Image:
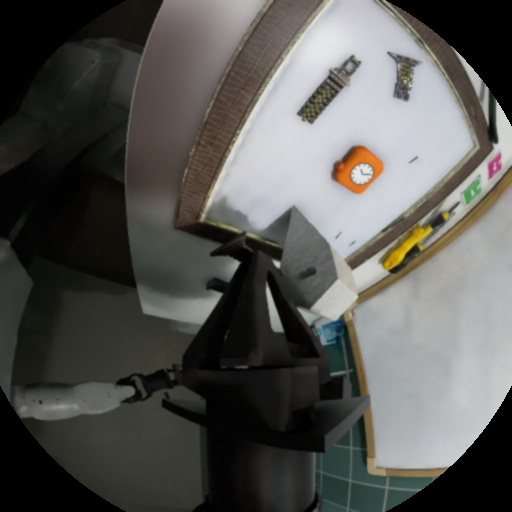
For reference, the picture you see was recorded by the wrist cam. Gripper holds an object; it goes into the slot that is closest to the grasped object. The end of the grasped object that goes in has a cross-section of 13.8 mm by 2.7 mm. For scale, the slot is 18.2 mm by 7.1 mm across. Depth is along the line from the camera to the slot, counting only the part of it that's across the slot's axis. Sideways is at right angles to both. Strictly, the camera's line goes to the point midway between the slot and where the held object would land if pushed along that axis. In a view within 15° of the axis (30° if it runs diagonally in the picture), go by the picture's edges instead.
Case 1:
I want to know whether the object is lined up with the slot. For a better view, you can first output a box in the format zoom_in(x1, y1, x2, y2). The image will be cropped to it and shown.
zoom_in(210, 200, 350, 340)
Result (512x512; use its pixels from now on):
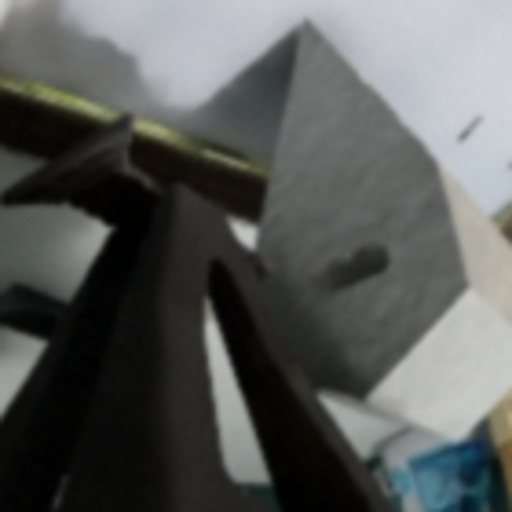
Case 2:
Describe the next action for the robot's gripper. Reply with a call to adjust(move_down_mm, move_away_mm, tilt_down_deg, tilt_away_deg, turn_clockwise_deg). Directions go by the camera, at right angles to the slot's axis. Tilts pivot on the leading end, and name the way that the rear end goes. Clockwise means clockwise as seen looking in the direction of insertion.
adjust(-12.5, -18.2, 1, 1, -1)
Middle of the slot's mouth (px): (348, 270)
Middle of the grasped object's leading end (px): (253, 281)
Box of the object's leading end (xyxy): [230, 266, 276, 291]
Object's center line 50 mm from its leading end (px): (79, 174)
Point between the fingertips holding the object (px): (166, 219)
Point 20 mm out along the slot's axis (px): (291, 230)
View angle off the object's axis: 44 deg
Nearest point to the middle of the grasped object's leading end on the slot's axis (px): (340, 264)
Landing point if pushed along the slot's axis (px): (262, 286)
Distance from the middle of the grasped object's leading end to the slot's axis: 22.0 mm
